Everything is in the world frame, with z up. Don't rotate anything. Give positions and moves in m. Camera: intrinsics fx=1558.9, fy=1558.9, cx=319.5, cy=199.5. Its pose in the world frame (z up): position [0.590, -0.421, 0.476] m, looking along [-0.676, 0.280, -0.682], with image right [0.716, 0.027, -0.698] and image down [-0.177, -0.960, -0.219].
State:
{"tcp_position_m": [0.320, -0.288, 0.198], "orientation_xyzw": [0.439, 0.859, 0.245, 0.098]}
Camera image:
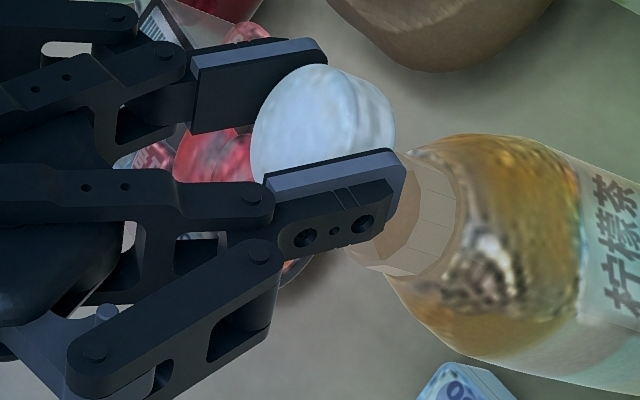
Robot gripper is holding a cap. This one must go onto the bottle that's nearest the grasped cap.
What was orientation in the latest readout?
[0.439, 0.859, 0.245, 0.098]

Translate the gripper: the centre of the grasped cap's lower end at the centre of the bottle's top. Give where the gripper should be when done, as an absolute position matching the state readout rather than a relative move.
[0.311, -0.297, 0.174]

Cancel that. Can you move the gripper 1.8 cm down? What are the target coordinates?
[0.320, -0.288, 0.180]
